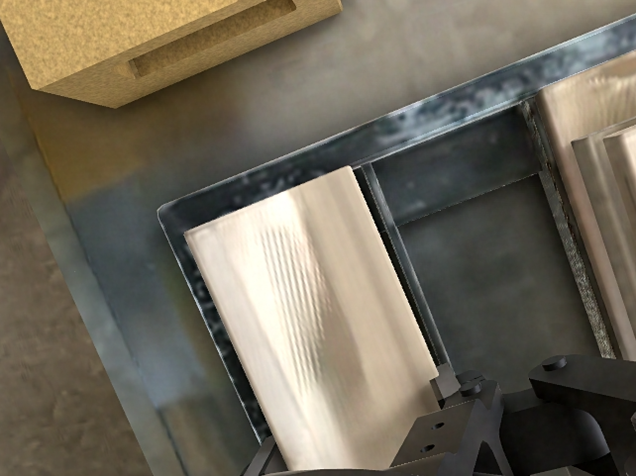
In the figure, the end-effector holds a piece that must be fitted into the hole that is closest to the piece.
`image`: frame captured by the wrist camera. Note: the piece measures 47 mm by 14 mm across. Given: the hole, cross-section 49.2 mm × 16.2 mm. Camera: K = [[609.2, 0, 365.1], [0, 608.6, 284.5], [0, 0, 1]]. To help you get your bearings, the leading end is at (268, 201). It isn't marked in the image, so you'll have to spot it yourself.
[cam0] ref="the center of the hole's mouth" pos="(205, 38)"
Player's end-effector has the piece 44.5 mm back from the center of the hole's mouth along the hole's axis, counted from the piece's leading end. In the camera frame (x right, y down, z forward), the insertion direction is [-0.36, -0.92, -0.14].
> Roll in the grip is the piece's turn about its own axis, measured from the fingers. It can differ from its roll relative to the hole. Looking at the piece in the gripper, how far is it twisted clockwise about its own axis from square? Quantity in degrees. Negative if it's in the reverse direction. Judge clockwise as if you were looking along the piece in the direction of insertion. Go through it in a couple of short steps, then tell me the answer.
Across its leading end, its midline runs from (185, 234) to (347, 168)
Square in the fingers, that would run from (189, 235) to (348, 166)
So it's rolled about 10° clockwise
Final answer: 10
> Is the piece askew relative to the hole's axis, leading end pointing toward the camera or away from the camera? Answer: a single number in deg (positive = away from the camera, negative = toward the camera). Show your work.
If it were straight, the piece would be seen about 88° from end-on
It's seen about 83° from end-on
Its back end leans 88 - 83 = 5° toward the camera, so its leading end points away from the camera
Final answer: 5
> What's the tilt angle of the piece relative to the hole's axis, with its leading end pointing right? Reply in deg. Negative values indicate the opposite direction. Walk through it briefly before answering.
Leading end at (268, 201)
50 mm back along its center line: (341, 369)
If it were straight, that would be at (336, 368)
The difference has a component of 4.5 px right
At about 3.61 px/mm, that's 4.5 / 3.61 = 1.2 mm
Its back end leans asin(1.2 / 50) = 1° that way, so its leading end points left
Final answer: -1
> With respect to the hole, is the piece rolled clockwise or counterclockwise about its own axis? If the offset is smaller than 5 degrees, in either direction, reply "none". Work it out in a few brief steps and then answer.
Across its leading end, its midline runs from (185, 234) to (347, 168)
Matched to the hole, that would run from (191, 235) to (347, 165)
So it's rolled about 15° clockwise
Final answer: clockwise
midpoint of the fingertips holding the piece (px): (370, 436)
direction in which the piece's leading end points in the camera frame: [-0.39, -0.92, -0.06]
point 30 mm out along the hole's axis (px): (250, 148)
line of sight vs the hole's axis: 73 degrees
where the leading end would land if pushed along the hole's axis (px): (202, 39)
